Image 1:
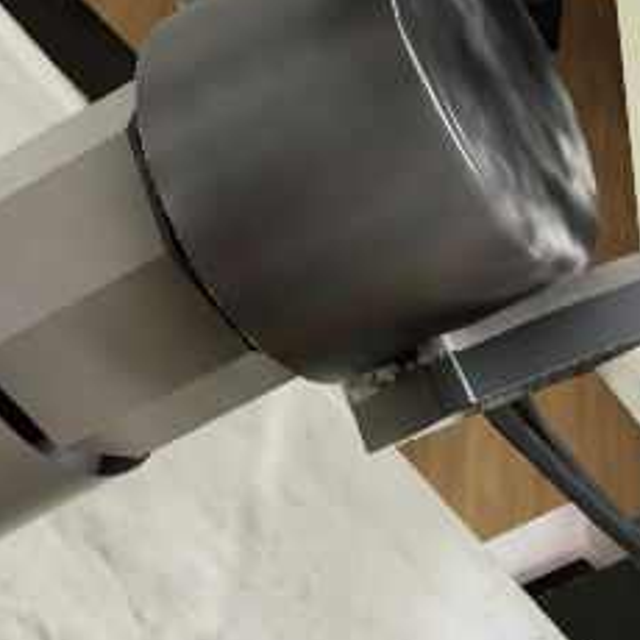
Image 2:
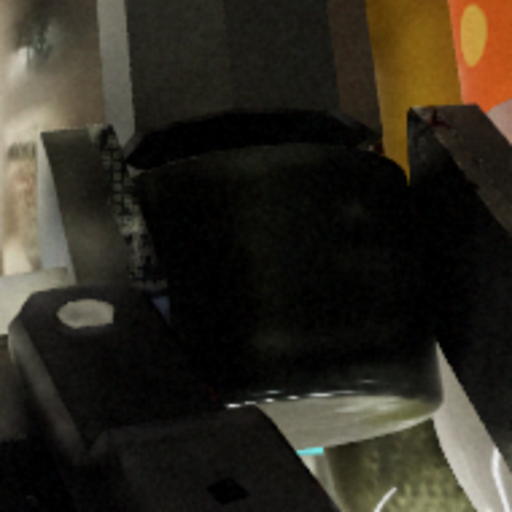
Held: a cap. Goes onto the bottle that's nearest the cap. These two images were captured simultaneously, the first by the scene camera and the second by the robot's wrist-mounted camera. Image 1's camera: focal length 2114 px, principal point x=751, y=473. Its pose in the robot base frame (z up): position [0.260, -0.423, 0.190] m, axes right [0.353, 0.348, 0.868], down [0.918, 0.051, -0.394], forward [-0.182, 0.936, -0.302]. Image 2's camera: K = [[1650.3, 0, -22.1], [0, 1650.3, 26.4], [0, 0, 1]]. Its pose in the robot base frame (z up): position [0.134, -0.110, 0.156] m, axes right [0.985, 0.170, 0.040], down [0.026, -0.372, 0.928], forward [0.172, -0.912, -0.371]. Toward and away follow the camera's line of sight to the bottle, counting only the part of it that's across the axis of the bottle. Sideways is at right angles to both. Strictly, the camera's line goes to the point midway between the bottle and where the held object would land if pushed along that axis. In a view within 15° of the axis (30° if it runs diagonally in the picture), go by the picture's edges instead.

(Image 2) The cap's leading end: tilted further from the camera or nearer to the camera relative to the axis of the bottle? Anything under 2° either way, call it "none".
none
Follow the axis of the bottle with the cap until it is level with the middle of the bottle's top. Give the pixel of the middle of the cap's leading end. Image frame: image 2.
x=243, y=160
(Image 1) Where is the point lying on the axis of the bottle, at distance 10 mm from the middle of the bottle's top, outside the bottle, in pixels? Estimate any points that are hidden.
x=334, y=167
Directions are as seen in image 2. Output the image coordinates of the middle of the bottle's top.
x=243, y=150
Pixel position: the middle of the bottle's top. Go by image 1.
x=240, y=218
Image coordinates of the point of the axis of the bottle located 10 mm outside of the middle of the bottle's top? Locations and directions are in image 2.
x=253, y=243
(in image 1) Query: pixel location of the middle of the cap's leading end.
x=259, y=203
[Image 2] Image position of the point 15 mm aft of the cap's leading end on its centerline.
x=268, y=336
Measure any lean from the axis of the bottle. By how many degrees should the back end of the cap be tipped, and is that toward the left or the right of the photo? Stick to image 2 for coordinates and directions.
3°, toward the left.
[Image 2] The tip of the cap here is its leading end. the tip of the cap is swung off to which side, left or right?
left
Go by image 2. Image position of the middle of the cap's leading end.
x=247, y=196
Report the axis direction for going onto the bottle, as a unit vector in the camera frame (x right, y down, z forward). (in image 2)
[-0.04, -0.93, 0.37]
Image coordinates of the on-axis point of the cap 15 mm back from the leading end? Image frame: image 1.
x=410, y=131
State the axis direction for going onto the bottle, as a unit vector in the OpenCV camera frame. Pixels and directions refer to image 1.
[-0.87, 0.39, 0.30]
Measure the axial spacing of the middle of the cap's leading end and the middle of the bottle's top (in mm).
4 mm
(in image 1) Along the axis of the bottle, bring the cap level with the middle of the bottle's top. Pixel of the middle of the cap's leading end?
x=221, y=223
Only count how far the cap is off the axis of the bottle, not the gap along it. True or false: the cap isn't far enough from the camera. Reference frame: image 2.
False
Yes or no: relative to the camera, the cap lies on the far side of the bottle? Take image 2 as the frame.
Yes
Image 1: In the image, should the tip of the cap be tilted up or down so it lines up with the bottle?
down
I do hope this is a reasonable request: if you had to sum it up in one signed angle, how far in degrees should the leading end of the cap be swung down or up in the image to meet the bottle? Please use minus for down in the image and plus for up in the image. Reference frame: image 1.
-3°
